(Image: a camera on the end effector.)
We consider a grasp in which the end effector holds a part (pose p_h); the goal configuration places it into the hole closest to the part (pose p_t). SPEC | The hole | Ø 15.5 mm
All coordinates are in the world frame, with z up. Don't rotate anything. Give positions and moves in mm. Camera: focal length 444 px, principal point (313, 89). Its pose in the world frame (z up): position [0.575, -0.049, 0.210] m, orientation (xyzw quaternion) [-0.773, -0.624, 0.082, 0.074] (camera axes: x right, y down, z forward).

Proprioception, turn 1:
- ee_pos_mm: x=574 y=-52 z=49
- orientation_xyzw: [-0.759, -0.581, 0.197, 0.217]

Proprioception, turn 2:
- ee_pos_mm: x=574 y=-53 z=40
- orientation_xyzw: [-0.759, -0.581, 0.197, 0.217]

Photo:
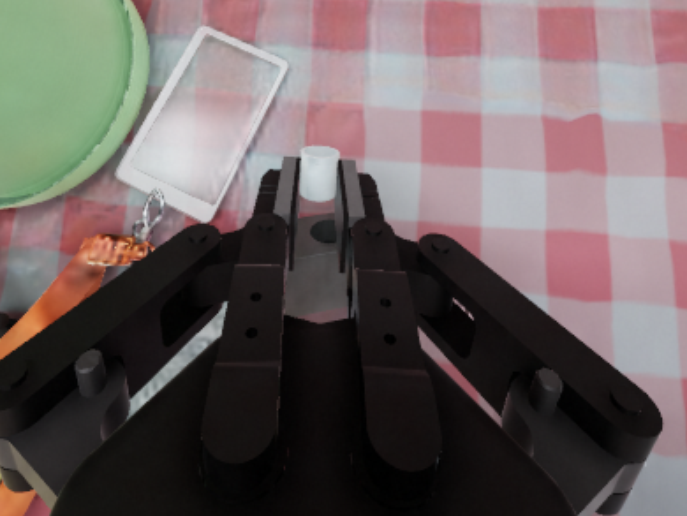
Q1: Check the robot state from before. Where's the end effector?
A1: x=574 y=-53 z=40
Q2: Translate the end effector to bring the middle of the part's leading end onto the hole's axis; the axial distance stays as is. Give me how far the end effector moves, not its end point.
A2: x=-1 y=4 z=-2
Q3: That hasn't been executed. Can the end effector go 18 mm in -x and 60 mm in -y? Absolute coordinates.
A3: x=556 y=-113 z=40
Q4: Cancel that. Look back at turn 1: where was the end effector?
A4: x=574 y=-52 z=49
